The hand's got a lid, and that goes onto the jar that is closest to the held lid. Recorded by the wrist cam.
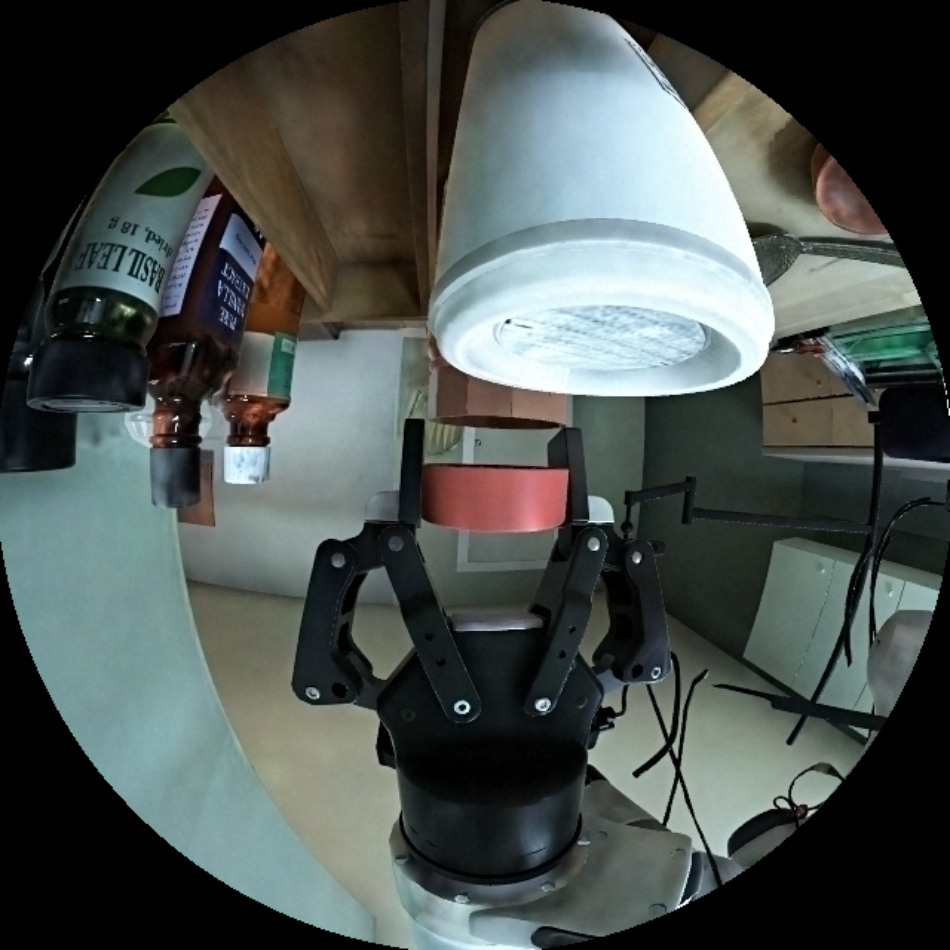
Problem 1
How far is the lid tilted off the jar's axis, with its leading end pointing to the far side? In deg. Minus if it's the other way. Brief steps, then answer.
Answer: If it were straight, the lid would be seen about 92° from end-on
It's seen about 91° from end-on
Its tail end leans 92 - 91 = 1° to the near side, so its leading end points to the far side
Answer: 1
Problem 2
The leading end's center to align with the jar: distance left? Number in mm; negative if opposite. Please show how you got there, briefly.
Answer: Leading end at (493, 465), jar at (496, 423)
Gap along the axis ≈ 15.5 mm
Pushed straight on, it lands at (495, 424)
Its miss has a component of 1.7 px left
Scale that way ≈ 2.72 px/mm
Offset = 1.7 / 2.72 = 0.6 mm
Answer: -0.6
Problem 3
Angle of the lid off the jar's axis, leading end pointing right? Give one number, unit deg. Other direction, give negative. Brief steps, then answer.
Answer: Leading end at (493, 465)
20 mm back along its center line: (491, 518)
If it were straight, that would be at (490, 518)
The difference has a component of 0.8 px right
At about 2.63 px/mm, that's 0.8 / 2.63 = 0.3 mm
Its tail end leans asin(0.3 / 20) = 1° that way, so its leading end points left
Answer: -1
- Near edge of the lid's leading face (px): (493, 467)
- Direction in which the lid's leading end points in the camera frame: [0.03, -1.00, -0.05]
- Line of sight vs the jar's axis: 85°
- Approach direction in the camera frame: [0.04, -1.00, -0.07]
